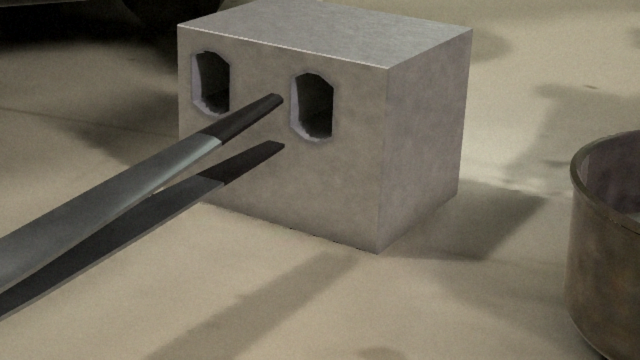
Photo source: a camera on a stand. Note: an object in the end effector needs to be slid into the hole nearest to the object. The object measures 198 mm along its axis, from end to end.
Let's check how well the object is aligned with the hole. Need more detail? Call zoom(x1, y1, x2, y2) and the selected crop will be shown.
zoom(100, 0, 380, 280)
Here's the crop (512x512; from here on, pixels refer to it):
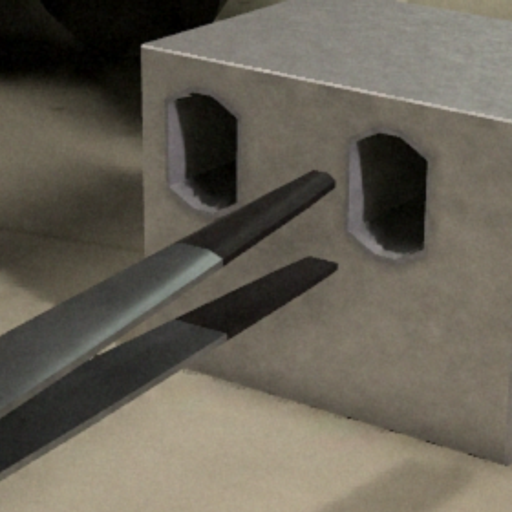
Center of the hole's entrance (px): (386,196)
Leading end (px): (322,222)
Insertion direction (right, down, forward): [0.52, -0.31, 0.79]
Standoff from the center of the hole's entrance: 13.9 mm
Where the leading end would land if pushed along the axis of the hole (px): (372,198)
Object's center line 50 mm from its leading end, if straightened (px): (102,326)
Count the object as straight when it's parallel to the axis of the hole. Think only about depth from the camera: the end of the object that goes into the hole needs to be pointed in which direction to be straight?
Away from the camera
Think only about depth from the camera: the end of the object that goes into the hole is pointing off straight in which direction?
Toward the camera
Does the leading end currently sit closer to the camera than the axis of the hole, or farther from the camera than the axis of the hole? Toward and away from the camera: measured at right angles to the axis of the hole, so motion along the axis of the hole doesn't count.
Farther
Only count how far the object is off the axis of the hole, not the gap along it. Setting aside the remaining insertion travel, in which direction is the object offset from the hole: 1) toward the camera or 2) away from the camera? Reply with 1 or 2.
2
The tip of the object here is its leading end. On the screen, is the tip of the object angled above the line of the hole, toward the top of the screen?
Yes
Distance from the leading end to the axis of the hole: 2.7 mm
